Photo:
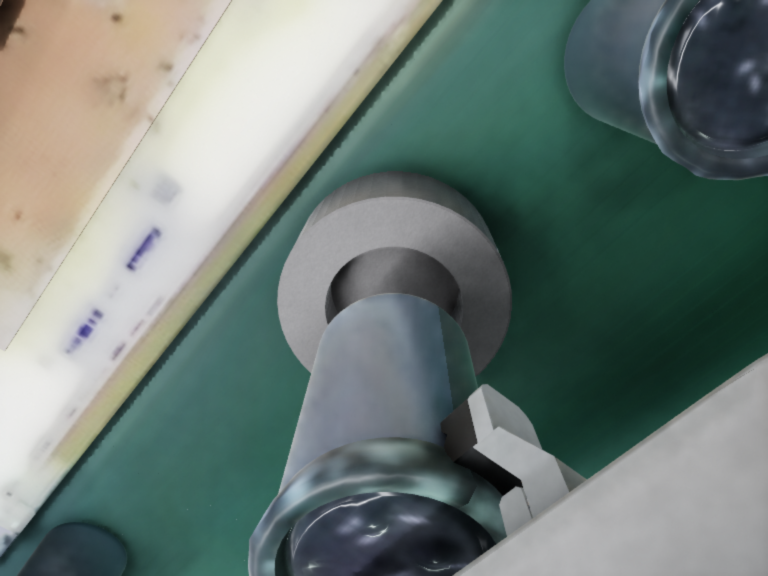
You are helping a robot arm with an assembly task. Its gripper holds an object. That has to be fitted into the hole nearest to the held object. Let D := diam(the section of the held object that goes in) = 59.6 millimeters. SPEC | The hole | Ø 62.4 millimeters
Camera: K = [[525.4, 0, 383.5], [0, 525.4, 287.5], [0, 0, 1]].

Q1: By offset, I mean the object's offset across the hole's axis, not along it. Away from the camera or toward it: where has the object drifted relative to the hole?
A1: Away from it
